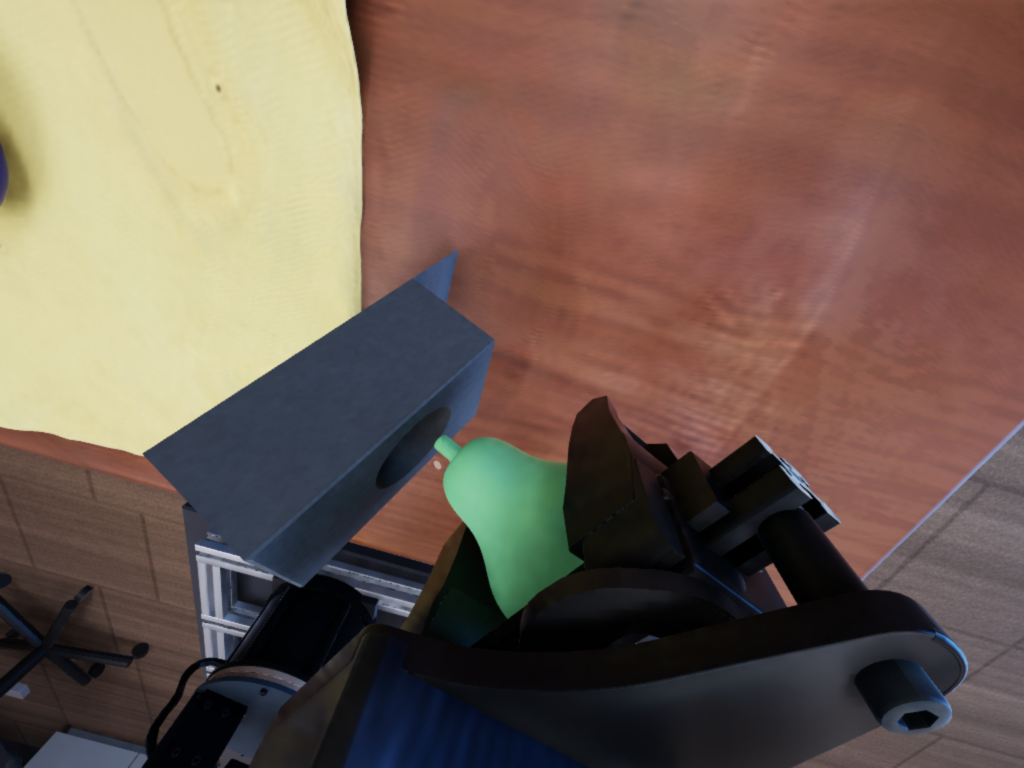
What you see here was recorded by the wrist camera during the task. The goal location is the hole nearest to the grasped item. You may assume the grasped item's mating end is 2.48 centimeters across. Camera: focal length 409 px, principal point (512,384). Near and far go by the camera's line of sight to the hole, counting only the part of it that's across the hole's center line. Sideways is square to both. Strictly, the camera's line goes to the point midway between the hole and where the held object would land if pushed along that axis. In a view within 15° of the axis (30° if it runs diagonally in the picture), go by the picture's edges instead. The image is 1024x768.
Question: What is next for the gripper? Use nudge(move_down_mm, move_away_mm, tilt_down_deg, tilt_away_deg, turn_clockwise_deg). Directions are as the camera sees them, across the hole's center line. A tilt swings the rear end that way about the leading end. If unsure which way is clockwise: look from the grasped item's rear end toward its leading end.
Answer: nudge(5.2, 3.2, 0, -1, 0)
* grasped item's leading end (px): (438,439)
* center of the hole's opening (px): (415,447)
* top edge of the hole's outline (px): (450,408)
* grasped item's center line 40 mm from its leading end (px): (563,544)
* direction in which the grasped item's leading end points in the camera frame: [-0.78, -0.60, 0.19]
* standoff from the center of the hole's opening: 4.1 mm
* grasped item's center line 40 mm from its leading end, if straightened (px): (563,545)
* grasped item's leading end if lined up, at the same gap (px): (427,457)
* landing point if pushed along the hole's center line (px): (426,430)
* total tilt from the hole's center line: 1°
